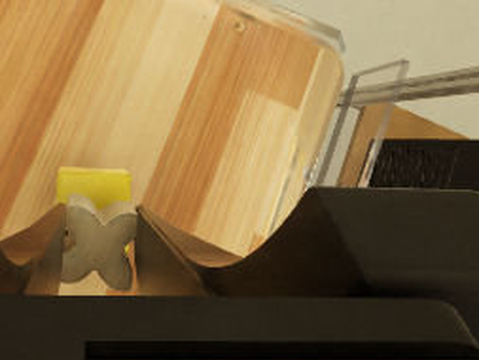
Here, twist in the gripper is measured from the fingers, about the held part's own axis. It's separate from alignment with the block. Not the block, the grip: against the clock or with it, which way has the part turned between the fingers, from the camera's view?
with

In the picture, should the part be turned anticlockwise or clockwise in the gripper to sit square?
anticlockwise

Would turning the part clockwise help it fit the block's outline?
No.

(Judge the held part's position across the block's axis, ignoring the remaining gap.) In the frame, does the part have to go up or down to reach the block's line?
It has to go up in the frame.

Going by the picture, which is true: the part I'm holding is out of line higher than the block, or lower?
lower

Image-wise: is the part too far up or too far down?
Too far down
